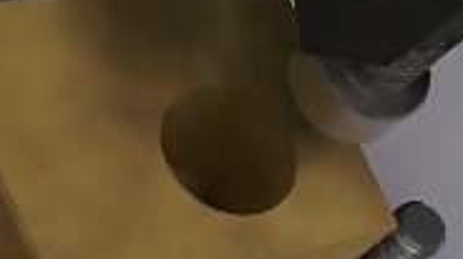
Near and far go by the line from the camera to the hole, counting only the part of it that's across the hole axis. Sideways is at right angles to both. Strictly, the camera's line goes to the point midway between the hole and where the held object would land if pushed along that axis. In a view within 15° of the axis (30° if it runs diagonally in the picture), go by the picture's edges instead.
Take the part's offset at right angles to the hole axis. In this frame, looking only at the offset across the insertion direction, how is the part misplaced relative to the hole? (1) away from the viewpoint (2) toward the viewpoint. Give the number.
1
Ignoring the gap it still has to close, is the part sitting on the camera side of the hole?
No
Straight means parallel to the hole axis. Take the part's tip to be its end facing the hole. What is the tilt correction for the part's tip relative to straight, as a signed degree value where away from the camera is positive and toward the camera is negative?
-4°
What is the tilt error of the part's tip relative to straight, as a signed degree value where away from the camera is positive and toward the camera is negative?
+4°
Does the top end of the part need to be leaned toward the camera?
No
